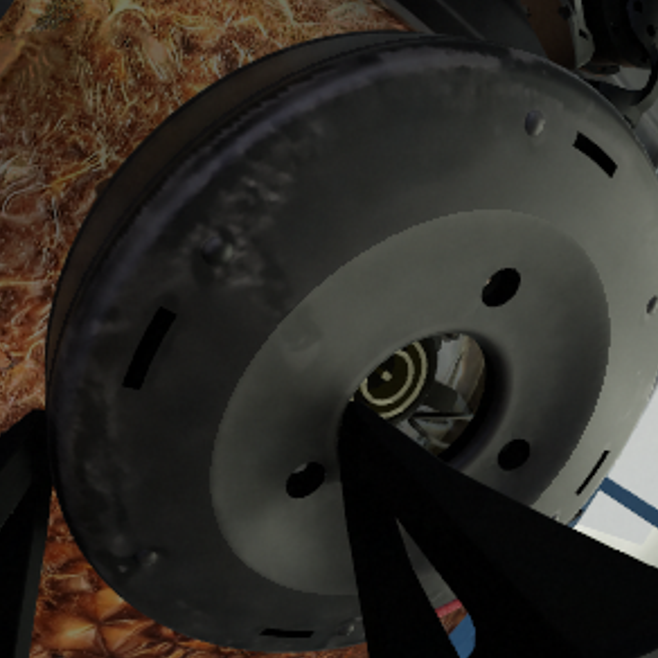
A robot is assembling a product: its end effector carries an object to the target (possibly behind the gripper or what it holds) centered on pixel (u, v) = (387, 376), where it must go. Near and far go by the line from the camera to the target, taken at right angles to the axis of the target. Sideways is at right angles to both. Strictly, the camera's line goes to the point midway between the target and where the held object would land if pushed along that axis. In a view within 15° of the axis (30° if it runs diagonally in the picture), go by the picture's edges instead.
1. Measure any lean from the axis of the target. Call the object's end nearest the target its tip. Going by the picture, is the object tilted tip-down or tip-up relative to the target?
tip-up

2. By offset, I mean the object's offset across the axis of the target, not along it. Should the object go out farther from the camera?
Yes

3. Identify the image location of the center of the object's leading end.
[379, 367]

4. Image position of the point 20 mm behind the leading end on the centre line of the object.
[419, 412]

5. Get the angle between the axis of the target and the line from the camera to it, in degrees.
38.5

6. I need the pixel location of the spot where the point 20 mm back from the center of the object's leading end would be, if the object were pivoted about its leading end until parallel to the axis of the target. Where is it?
[424, 401]

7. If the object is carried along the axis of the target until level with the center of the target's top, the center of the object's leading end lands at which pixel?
[355, 349]
